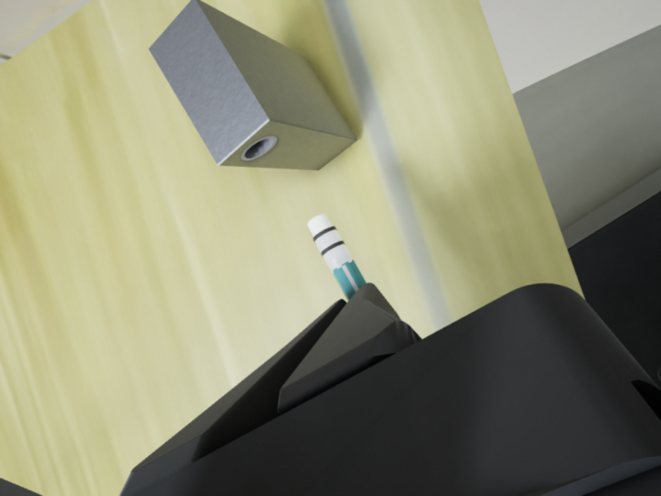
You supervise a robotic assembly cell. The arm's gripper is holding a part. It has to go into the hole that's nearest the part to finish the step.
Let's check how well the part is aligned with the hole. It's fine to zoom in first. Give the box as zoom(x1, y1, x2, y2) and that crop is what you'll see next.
zoom(220, 120, 420, 320)
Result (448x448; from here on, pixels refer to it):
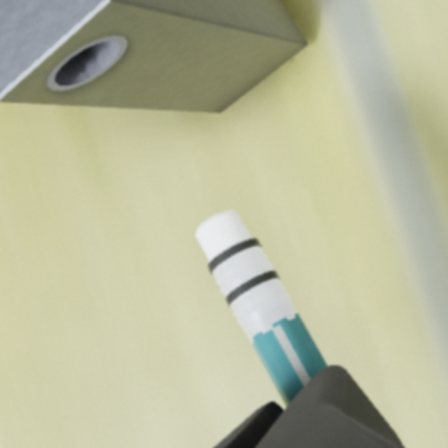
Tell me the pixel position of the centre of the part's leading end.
[214, 220]
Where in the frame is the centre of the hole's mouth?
[87, 63]
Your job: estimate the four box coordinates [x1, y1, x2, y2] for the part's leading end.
[193, 207, 235, 233]
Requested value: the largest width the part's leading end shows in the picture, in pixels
48
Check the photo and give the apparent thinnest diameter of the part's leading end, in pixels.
12
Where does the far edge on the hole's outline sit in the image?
[94, 74]
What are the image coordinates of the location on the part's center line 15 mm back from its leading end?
[267, 314]
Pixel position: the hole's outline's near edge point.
[79, 52]
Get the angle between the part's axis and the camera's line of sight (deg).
75
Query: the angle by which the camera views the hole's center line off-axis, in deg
69
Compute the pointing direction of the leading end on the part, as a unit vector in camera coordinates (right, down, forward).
[-0.48, -0.86, 0.18]
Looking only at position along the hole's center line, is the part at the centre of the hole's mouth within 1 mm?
No
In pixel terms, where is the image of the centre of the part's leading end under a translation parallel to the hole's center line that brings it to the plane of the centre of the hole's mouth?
[115, 58]
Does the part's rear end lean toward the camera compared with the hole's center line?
Yes
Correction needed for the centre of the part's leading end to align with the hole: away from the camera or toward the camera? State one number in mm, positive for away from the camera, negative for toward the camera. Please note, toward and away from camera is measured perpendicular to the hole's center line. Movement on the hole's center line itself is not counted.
-3.8
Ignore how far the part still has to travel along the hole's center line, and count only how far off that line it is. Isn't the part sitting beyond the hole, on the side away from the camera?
Yes
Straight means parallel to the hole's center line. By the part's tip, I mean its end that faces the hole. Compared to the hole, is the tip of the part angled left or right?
Right.
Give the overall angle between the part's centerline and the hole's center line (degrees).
5
